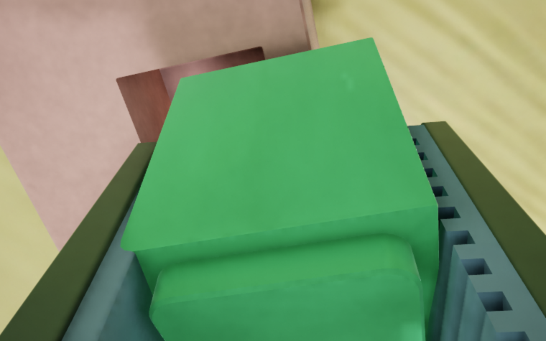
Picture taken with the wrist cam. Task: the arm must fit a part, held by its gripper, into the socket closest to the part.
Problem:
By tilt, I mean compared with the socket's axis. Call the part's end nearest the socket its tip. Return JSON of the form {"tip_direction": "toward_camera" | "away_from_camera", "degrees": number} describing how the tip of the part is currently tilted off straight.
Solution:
{"tip_direction": "toward_camera", "degrees": 9}

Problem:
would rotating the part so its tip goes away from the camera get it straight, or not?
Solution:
yes

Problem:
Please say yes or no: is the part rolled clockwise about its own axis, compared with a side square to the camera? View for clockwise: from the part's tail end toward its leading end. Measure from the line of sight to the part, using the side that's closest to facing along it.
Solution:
No

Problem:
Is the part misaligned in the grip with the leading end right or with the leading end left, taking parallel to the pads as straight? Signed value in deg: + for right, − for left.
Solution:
0

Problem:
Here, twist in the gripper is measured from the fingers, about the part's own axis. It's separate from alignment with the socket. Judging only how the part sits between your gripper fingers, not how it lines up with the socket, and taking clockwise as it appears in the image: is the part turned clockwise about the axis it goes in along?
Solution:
No

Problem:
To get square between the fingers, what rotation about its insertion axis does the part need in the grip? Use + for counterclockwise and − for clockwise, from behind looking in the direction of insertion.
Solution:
-8°

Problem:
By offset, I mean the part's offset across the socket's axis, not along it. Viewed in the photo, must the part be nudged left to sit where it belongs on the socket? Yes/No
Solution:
Yes

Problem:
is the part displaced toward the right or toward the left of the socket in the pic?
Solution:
toward the right

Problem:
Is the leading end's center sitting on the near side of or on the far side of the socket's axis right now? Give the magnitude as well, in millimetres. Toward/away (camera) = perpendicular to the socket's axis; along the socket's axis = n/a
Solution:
12.9 mm to the near side

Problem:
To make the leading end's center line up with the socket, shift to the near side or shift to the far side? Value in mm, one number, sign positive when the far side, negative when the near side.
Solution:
+12.9

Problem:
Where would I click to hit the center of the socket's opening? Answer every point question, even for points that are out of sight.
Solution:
[209, 133]

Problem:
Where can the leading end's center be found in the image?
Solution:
[293, 137]

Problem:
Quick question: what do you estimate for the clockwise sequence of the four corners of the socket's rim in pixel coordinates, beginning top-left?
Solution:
[115, 78], [261, 45], [295, 183], [165, 204]

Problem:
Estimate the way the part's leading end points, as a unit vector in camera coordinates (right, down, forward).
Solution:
[0.02, -0.62, 0.78]

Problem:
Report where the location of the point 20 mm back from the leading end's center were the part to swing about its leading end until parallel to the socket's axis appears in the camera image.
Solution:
[287, 194]

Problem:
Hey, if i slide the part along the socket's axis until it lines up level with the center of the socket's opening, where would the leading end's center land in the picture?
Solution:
[296, 105]
